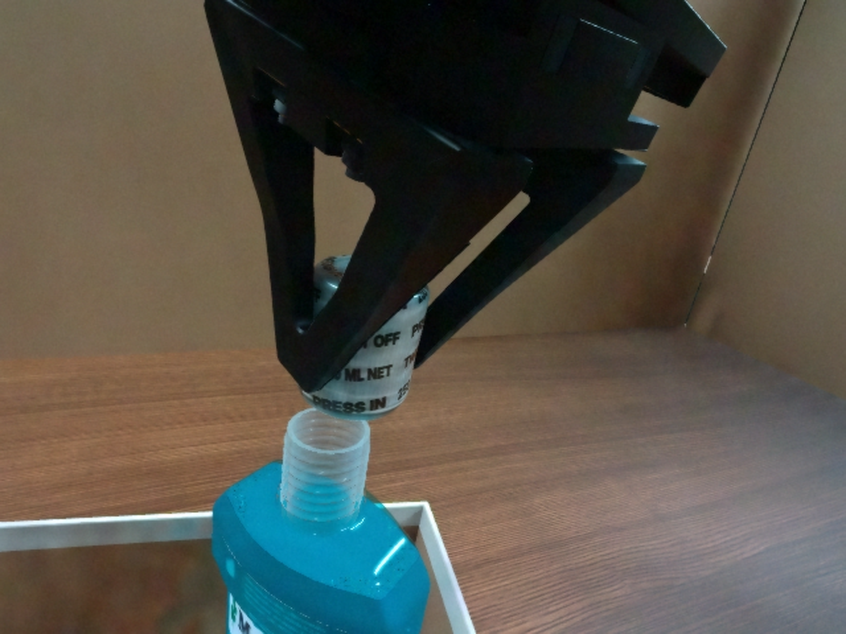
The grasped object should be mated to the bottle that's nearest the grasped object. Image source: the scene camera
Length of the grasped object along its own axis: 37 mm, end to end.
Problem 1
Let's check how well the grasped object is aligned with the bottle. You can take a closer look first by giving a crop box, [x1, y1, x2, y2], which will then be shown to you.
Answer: [250, 320, 430, 500]
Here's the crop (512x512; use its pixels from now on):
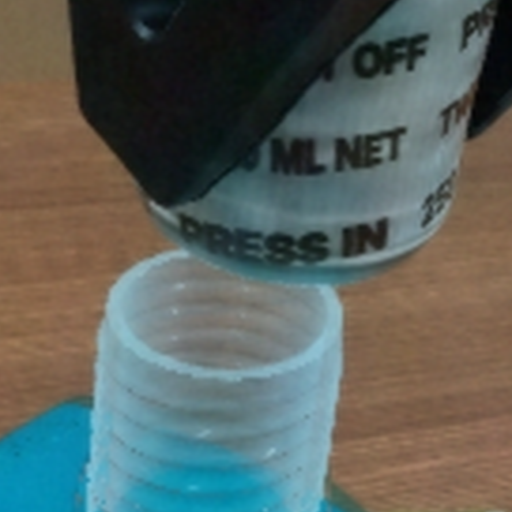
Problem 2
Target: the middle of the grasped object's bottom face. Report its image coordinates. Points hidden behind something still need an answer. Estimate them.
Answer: (286, 198)
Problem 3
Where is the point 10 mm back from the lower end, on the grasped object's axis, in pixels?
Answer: (303, 114)
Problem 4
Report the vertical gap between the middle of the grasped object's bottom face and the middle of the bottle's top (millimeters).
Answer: 10.5 mm
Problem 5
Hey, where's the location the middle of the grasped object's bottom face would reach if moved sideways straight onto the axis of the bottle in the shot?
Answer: (236, 217)
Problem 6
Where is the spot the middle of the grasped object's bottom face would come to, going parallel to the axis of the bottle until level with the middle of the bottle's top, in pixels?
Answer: (275, 285)
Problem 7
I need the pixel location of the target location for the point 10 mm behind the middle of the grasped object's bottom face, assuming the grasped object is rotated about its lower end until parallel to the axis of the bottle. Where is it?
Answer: (296, 111)
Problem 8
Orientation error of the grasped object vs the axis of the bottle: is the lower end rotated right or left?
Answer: Left
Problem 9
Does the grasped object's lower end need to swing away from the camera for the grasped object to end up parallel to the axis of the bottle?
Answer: No
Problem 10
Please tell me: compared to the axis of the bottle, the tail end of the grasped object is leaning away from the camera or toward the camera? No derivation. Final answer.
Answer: Toward
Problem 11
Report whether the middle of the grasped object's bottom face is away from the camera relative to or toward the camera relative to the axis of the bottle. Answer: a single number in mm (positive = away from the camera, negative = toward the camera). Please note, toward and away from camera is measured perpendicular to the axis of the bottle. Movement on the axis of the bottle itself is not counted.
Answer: 4.6
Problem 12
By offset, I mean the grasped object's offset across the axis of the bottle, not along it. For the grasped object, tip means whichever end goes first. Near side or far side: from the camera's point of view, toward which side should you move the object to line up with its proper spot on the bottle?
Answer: Near side
